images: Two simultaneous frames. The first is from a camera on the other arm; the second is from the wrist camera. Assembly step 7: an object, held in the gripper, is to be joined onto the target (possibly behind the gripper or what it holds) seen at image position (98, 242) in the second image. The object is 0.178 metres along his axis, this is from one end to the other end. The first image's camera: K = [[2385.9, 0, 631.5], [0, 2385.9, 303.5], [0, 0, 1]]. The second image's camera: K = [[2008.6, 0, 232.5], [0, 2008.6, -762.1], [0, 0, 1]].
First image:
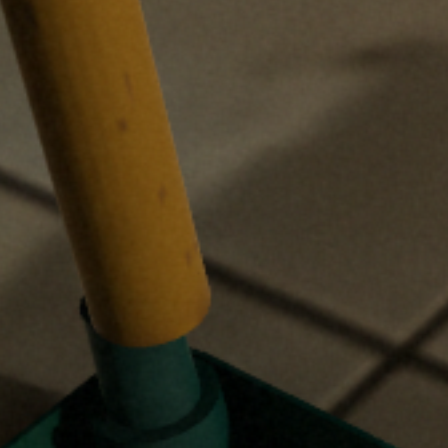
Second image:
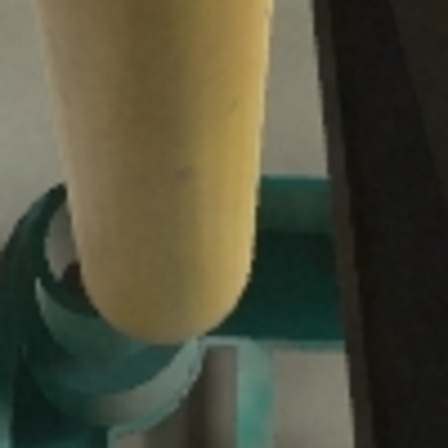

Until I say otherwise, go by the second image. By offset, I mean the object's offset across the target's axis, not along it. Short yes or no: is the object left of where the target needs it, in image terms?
No

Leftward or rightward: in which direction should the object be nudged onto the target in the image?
Leftward
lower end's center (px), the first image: (151, 307)
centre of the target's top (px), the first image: (126, 299)
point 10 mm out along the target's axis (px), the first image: (113, 253)
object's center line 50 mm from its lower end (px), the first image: (84, 54)
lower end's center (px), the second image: (165, 248)
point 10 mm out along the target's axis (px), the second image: (94, 219)
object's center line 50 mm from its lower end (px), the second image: (158, 110)
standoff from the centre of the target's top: 0.0026 m
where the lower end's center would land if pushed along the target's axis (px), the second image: (165, 253)
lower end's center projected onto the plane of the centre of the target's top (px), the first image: (154, 319)
